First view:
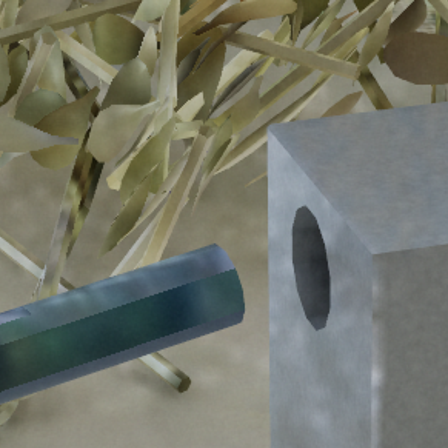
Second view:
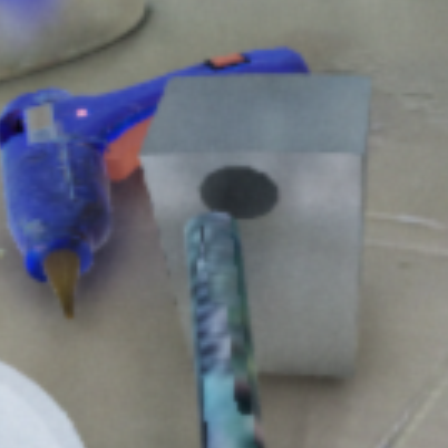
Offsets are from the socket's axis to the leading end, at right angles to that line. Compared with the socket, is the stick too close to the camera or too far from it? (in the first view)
Too far
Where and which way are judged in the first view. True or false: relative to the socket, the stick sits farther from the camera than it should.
True
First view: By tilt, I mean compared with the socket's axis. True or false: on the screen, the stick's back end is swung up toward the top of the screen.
False
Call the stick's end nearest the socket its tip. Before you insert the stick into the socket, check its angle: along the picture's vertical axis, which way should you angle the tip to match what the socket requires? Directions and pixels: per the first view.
Down
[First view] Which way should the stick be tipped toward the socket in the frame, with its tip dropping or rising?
dropping
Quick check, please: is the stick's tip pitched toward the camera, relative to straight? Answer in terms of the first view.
No
